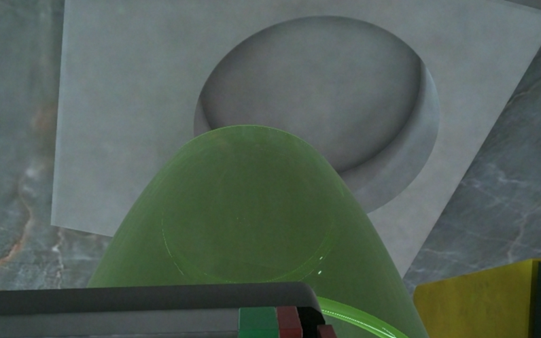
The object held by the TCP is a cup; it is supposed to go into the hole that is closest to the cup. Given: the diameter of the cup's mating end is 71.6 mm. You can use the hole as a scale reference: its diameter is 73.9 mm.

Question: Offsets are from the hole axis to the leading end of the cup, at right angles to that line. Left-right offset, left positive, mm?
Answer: 22.3 mm

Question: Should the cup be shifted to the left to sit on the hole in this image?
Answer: No

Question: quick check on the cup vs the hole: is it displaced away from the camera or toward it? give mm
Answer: away from the camera, 22.2 mm

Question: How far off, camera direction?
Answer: 22.2 mm too far from the camera.

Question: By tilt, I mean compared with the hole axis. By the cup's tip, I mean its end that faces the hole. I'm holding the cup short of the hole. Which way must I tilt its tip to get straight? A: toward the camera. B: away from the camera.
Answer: A
